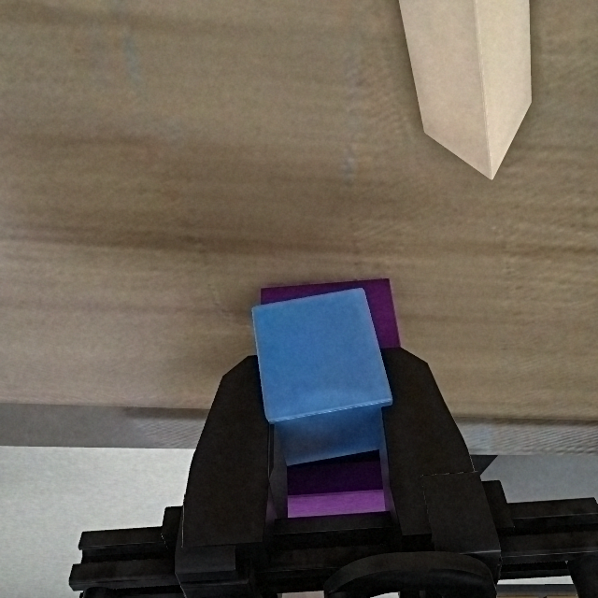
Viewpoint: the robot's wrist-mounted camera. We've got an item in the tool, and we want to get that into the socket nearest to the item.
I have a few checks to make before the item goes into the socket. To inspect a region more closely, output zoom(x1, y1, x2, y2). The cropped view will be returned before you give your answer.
zoom(200, 290, 430, 520)
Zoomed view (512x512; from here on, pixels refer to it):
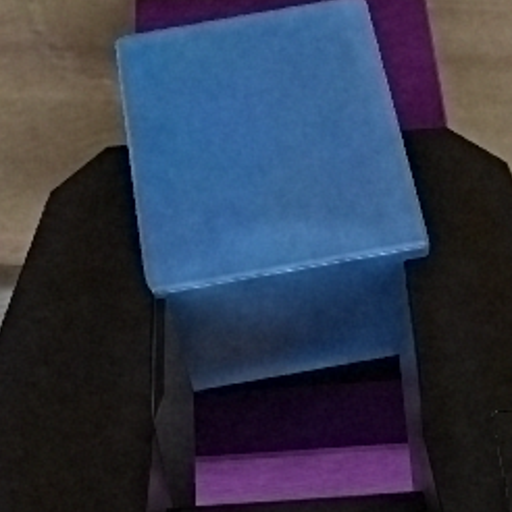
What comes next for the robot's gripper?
Swing the item's back end 4° away from the viewer, pivoting on its leading end. Roll it 6° clockwise, as seen from its back end. Shift the item 0.3 cm to the right and 0.4 cm away from the viewer. Then slide it straight in.
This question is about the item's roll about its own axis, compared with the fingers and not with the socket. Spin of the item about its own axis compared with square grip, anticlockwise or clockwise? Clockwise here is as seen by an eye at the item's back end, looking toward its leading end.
Anticlockwise
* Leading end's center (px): [277, 251]
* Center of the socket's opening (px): [302, 269]
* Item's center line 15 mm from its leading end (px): [270, 194]
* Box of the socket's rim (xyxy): [188, 158, 430, 393]
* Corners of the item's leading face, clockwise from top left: [149, 161], [364, 123], [421, 352], [180, 395]
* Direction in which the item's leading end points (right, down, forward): [0.09, 0.56, 0.82]
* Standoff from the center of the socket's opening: 1.2 cm
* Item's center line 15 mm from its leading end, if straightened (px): [272, 185]
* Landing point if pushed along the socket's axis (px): [281, 296]
